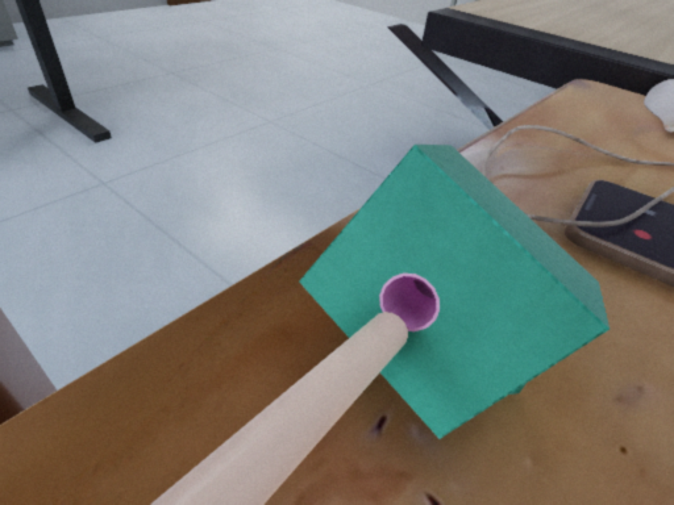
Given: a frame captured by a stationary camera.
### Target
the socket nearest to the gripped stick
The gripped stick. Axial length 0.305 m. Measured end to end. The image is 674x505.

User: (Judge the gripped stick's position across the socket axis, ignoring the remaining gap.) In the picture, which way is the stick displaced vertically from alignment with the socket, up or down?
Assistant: Down
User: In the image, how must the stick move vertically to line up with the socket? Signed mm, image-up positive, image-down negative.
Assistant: +8.0 mm
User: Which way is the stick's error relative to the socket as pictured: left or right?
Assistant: Left
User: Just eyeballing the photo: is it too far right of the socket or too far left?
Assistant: It's too far left.
